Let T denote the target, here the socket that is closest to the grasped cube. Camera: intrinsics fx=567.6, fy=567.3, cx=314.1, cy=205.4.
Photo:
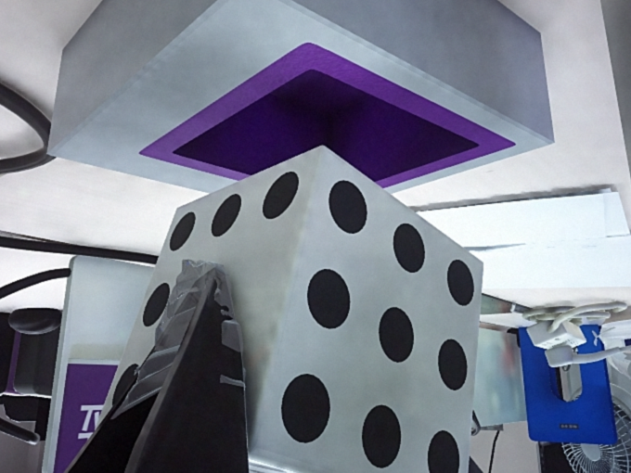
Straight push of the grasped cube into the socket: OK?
No. Tilt the grasped cube's back end 12° right and 11° farther from the camera, pivoting on its leading end. Move the grasped cube 0.005 m farther from the camera. Then push it straight in.
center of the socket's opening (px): [323, 149]
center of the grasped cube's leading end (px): [325, 232]
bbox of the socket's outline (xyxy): [170, 67, 481, 197]
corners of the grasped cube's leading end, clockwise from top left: [175, 205], [323, 141], [486, 261], [327, 288]
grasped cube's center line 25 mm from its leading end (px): [304, 327]
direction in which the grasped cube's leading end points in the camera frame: [0.21, -0.86, 0.46]
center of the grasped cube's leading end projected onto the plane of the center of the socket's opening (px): [325, 141]
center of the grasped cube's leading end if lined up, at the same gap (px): [323, 237]
